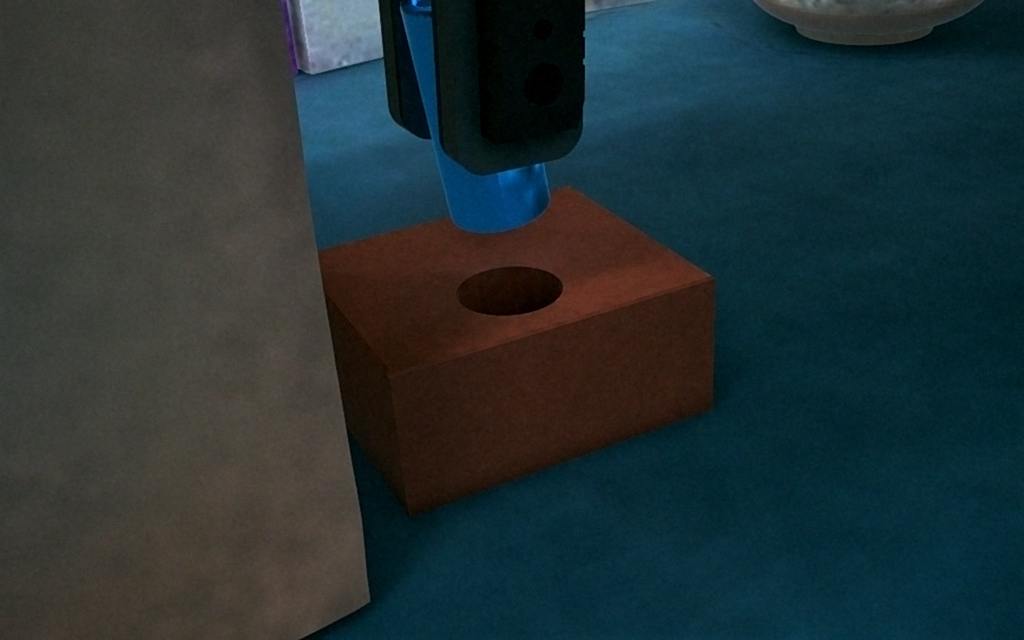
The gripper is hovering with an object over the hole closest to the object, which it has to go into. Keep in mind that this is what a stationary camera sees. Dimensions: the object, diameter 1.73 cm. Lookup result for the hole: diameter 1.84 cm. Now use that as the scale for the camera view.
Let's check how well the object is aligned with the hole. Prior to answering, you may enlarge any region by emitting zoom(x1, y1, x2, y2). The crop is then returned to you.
zoom(380, 140, 620, 380)
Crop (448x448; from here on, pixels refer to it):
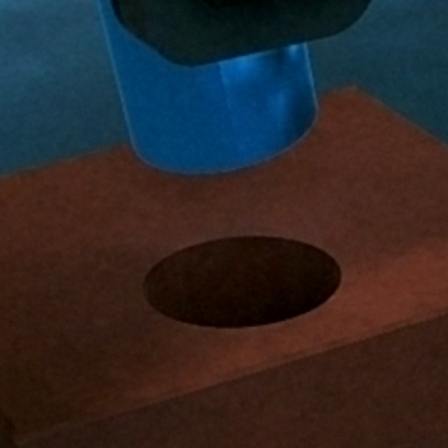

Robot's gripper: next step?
Swing the object's top 6.8 degrees to the right and 4.1 degrees further from the camera, pivoting on its bottom. Move the object 5.7 mm nearer to the camera. Then slide it straight in.
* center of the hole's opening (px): (241, 280)
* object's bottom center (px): (225, 127)
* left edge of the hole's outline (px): (142, 287)
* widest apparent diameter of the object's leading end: 188 px
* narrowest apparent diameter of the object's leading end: 85 px
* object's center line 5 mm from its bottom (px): (215, 79)
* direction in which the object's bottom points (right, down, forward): [0.18, 0.82, 0.54]
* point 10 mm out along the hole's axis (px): (234, 181)
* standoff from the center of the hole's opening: 12.9 mm
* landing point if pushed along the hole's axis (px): (235, 253)
